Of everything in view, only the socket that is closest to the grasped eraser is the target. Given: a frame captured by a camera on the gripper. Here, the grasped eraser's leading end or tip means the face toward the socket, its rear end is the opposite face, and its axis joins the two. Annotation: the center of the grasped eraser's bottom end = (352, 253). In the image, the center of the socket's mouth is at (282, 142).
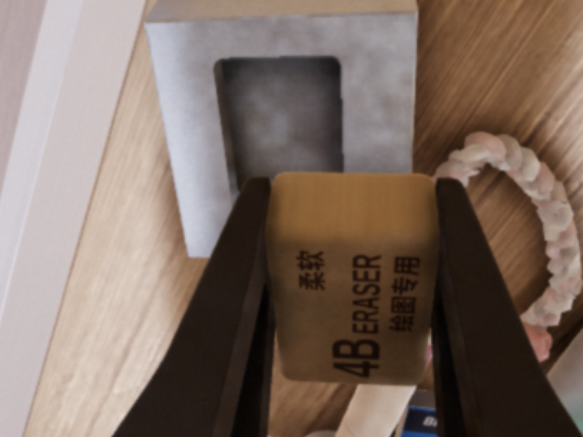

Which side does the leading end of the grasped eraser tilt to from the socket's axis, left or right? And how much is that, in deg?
1 degree left

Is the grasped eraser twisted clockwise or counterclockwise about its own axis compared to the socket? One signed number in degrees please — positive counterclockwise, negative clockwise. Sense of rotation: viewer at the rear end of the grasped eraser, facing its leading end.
-1

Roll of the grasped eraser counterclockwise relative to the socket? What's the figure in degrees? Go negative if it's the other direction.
-1

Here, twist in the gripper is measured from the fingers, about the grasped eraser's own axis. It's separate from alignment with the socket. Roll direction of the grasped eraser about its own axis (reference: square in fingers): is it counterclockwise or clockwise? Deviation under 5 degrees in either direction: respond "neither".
neither

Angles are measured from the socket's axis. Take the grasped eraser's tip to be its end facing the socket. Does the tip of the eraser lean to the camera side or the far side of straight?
It leans to the camera side, by 9°.

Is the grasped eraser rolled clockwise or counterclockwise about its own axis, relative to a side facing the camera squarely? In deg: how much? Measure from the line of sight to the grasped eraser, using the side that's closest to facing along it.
1 degree counterclockwise

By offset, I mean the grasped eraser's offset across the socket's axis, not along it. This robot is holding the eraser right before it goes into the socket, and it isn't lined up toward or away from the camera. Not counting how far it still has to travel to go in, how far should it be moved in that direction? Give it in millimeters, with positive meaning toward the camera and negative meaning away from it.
-1.3 mm

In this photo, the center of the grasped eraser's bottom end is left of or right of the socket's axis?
right
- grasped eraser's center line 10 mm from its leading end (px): (351, 300)
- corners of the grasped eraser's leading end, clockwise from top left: (271, 167), (436, 169), (419, 324), (287, 319)
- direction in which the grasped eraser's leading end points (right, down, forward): [0.10, -0.66, 0.74]
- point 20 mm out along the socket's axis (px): (272, 195)
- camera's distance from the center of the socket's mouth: 14.8 cm

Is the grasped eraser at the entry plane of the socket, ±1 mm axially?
no
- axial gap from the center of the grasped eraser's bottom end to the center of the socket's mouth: 36.3 mm
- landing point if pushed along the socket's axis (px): (354, 144)
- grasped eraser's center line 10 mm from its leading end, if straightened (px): (351, 294)
